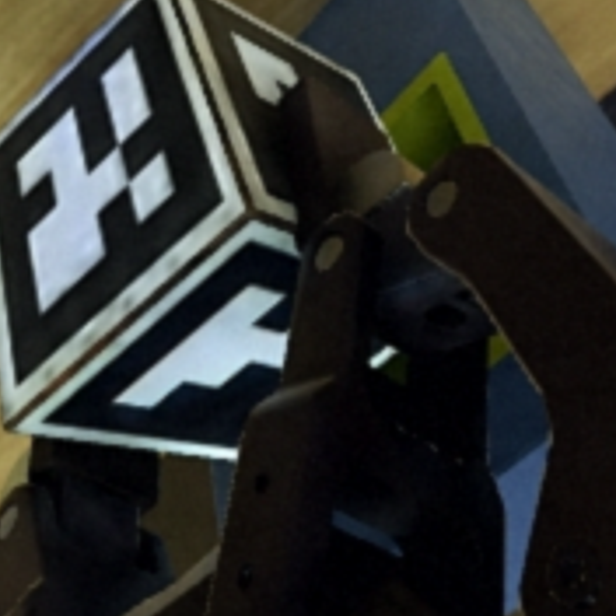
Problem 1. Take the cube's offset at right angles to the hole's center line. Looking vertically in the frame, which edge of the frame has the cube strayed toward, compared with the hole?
The bottom edge
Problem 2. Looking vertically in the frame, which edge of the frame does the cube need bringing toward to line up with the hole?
The top edge
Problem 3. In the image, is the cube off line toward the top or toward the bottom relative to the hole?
Toward the bottom
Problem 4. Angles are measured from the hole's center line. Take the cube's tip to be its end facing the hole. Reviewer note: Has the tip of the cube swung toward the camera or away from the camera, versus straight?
The tip has swung 12° away from the camera.
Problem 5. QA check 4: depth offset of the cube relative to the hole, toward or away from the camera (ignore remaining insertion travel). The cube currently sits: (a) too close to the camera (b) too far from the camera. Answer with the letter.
b
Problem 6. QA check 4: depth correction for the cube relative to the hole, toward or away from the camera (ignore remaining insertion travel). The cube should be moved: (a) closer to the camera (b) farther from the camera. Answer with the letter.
a
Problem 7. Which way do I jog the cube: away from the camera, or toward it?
toward
